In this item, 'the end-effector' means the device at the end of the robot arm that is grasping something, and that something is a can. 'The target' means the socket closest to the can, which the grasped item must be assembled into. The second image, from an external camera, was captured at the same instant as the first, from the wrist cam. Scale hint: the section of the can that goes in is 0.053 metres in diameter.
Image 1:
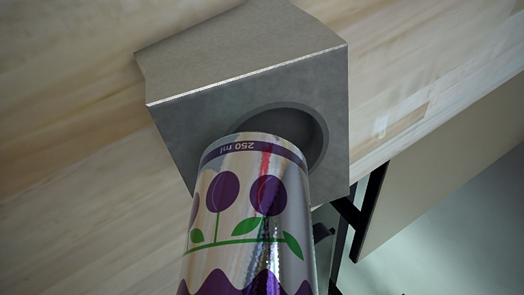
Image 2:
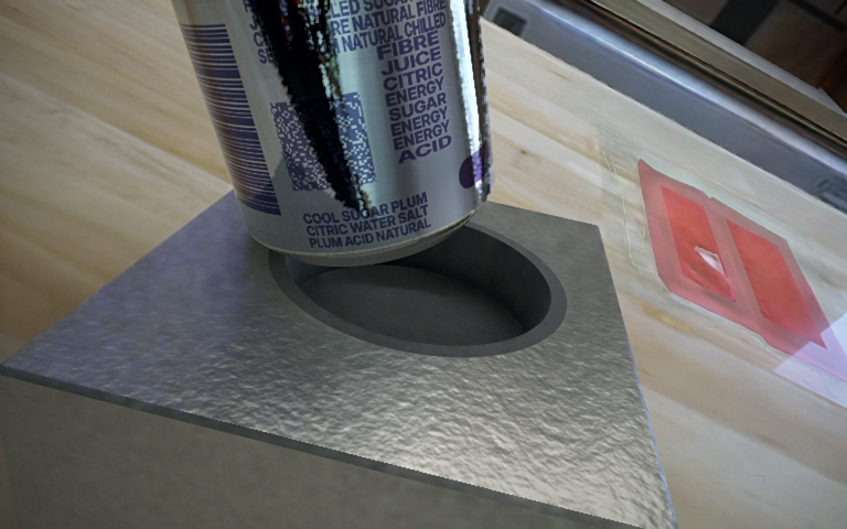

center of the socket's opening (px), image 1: (274, 152)
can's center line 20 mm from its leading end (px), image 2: (356, 124)
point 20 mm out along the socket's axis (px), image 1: (286, 177)
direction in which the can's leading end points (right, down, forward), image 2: [0.15, 0.85, 0.51]

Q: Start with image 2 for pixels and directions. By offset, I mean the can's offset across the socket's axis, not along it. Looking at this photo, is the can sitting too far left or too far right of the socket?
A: It's sitting too far left.

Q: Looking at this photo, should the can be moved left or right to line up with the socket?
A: It should be moved right.
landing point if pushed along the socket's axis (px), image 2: (370, 243)

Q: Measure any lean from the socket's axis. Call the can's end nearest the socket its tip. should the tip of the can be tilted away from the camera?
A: no

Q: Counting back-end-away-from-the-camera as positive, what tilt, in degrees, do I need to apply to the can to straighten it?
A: 4.0 degrees

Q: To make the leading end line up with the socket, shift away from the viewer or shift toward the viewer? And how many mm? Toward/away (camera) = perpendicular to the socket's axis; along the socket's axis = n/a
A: 6.8 mm toward

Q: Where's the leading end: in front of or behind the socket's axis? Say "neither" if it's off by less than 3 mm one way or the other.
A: behind
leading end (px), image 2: (374, 213)
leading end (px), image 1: (253, 161)

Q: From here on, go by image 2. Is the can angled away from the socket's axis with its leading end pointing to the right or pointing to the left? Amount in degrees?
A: 18.4 degrees right

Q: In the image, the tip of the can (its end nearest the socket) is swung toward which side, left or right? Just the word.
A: right
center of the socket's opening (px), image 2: (420, 266)
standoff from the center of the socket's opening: 7.1 mm
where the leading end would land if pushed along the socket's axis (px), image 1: (250, 152)
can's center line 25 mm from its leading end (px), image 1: (251, 203)
